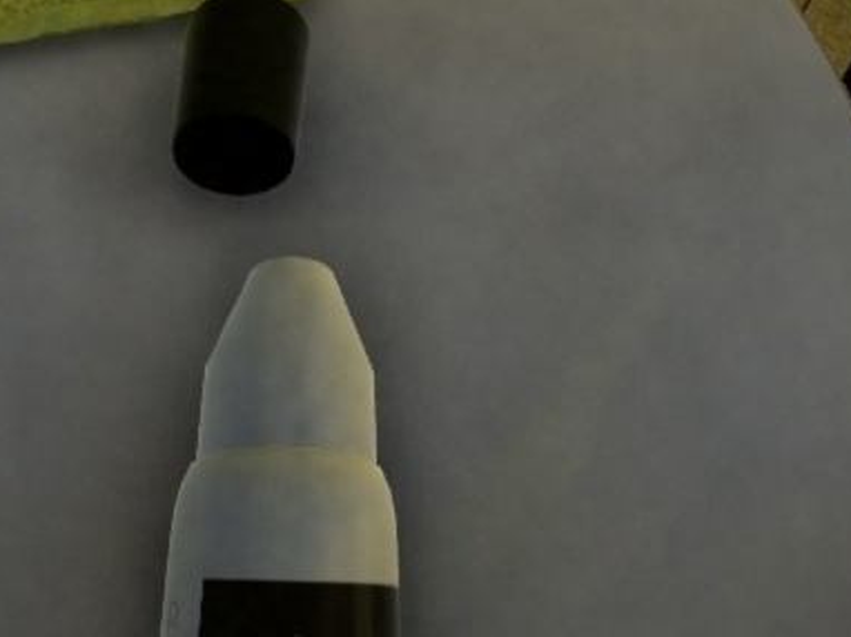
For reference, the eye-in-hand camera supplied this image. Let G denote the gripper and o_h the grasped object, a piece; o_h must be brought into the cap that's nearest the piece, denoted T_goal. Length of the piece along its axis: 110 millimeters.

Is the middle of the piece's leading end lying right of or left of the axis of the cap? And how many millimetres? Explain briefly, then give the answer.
Leading end at [291, 280], cap at [233, 155]
Gap along the axis ≈ 20.5 mm
Pushed straight in, it lands at [297, 125]
Its miss has a component of 61.3 px right
Scale that way ≈ 8.53 px/mm
Offset = 61.3 / 8.53 = 7.2 mm
Answer: Right, 7.2 mm
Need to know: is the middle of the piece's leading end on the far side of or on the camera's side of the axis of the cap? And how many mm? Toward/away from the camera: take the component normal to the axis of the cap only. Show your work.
Leading end at [291, 280], cap at [233, 155]
Gap along the axis ≈ 20.5 mm
Pushed straight in, it lands at [297, 125]
Its miss has a component of 34.6 px towards the camera
Scale that way ≈ 5.88 px/mm
Offset = 34.6 / 5.88 = 5.9 mm
Answer: Camera's side, 5.9 mm
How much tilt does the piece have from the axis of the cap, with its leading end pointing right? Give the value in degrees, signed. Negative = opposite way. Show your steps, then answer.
Leading end at [291, 280]
30 mm back along its center line: [281, 608]
If it were straight, that would be at [277, 608]
The difference has a component of 4.1 px right
At about 13.6 px/mm, that's 4.1 / 13.6 = 0.3 mm
Its back end leans asin(0.3 / 30) = 1° that way, so its leading end points left
Answer: -1
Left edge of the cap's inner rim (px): [172, 150]
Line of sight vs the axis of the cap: 48°
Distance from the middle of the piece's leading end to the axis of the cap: 9.3 mm
